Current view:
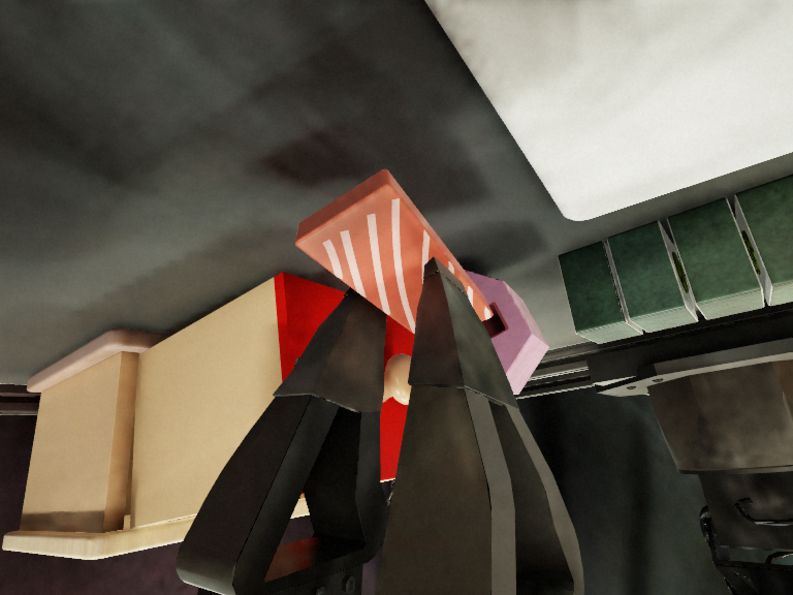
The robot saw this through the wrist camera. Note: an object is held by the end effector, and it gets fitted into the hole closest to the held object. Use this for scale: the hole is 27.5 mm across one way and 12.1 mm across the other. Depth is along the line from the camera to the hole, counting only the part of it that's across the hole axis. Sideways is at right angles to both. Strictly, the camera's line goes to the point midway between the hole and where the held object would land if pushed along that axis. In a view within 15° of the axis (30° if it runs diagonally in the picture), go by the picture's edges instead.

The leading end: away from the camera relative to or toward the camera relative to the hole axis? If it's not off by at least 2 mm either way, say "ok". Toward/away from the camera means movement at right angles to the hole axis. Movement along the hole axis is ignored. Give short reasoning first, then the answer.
Leading end at [458, 322], hole at [470, 332]
Gap along the axis ≈ 27.6 mm
Pushed straight in, it lands at [483, 335]
Its miss has a component of 13.1 px toward the camera
Scale that way ≈ 2.32 px/mm
Offset = 13.1 / 2.32 = 5.6 mm
Answer: Toward
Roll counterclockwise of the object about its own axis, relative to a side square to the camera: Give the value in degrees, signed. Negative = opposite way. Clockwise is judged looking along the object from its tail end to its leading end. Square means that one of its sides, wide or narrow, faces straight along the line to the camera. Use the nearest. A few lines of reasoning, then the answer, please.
Across its leading end, its midline runs from [428, 337] to [489, 306]
Square to the camera, that would run from [434, 346] to [483, 297]
So it's rolled about 19° clockwise
Answer: -19
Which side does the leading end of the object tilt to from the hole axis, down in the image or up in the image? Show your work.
Leading end at [458, 322]
50 mm back along its center line: [397, 261]
If it were straight, that would be at [388, 283]
The difference has a component of 23.1 px up in the image
At about 3.84 px/mm, that's 23.1 / 3.84 = 6.0 mm
Its tail end leans asin(6.0 / 50) = 7° that way, so its leading end points down in the image
Answer: Down
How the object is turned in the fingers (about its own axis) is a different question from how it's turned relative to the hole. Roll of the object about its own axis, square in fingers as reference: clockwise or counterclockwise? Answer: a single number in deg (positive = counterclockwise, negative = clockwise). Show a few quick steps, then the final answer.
Across its leading end, its midline runs from [428, 337] to [489, 306]
Square in the fingers, that would run from [426, 324] to [492, 320]
So it's rolled about 26° counterclockwise
Answer: 26
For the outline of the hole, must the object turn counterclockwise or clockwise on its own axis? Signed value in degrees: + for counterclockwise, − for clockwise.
0
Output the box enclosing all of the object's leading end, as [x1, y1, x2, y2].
[424, 296, 494, 348]
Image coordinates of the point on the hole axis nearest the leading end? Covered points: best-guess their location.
[443, 318]
